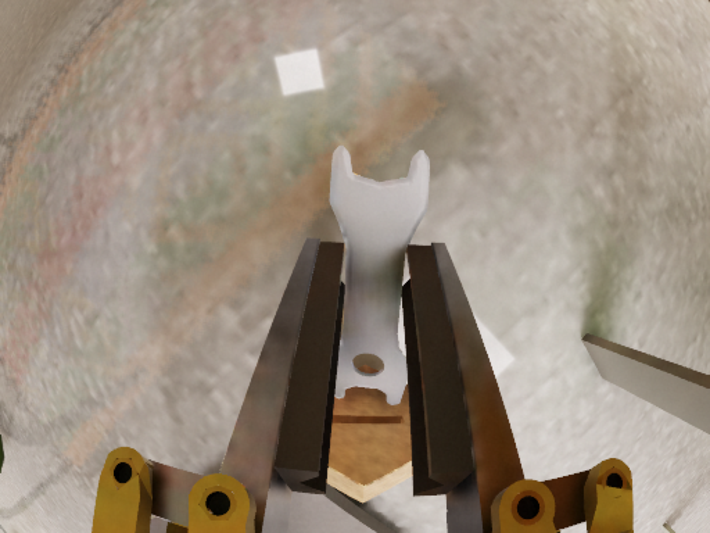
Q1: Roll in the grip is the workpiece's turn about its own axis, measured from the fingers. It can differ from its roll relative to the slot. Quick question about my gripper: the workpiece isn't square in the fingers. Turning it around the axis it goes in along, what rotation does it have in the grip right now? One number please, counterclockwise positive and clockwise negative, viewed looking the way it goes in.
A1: -6°
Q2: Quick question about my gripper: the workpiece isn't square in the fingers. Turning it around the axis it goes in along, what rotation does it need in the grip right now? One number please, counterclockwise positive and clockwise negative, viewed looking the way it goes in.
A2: 6°
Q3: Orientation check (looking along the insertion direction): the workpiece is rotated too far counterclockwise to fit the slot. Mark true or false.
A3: False
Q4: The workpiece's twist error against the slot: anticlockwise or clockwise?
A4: The twist error is clockwise.
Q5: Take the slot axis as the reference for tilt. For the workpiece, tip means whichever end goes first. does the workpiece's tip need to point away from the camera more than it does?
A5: yes
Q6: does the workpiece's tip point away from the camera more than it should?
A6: no
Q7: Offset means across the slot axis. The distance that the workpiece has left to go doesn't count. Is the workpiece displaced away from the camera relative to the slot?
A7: Yes
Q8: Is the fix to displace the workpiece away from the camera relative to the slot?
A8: No
